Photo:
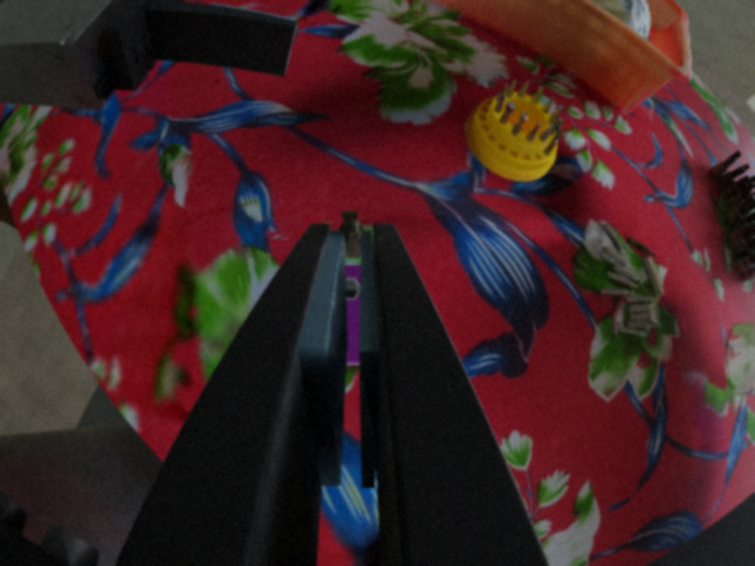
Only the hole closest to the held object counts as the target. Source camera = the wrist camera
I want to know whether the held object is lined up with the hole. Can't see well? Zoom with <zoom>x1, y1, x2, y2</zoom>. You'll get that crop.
<zoom>270, 180, 440, 350</zoom>
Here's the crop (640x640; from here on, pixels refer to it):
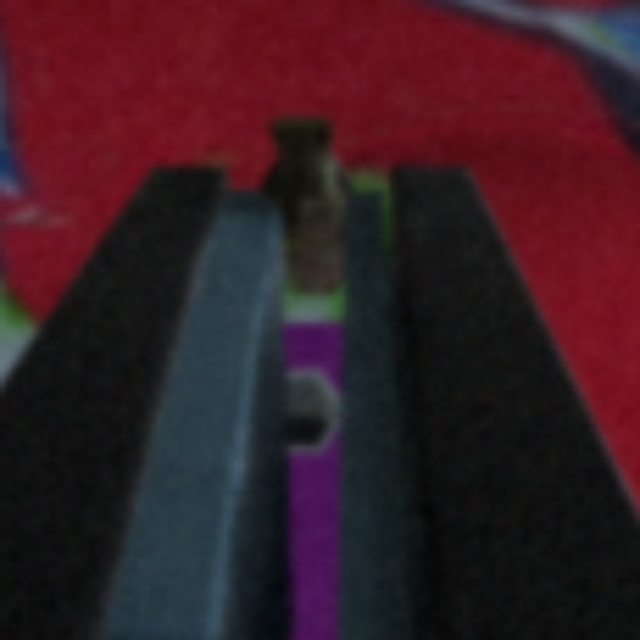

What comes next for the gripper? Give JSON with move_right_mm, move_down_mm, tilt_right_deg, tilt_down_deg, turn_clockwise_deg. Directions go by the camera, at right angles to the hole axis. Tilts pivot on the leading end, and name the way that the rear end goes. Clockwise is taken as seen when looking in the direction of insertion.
{"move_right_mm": -2.7, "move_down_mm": 1.0, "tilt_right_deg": 0, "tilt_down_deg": -5, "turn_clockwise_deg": 0}

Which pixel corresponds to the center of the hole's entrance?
(297, 411)

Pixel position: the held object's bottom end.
(315, 269)

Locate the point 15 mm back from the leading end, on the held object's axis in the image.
(307, 193)

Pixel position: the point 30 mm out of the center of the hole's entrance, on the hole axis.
(276, 303)

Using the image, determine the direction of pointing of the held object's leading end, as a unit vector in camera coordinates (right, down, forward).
[-0.04, 0.17, 0.98]

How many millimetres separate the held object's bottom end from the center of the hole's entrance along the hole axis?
Can't tell exactly when looking along the axis: probably 32 to 44 mm. A look from the side would help.

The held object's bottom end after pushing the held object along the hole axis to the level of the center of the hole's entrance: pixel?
(327, 400)

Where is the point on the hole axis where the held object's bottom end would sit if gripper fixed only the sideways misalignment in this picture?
(272, 283)
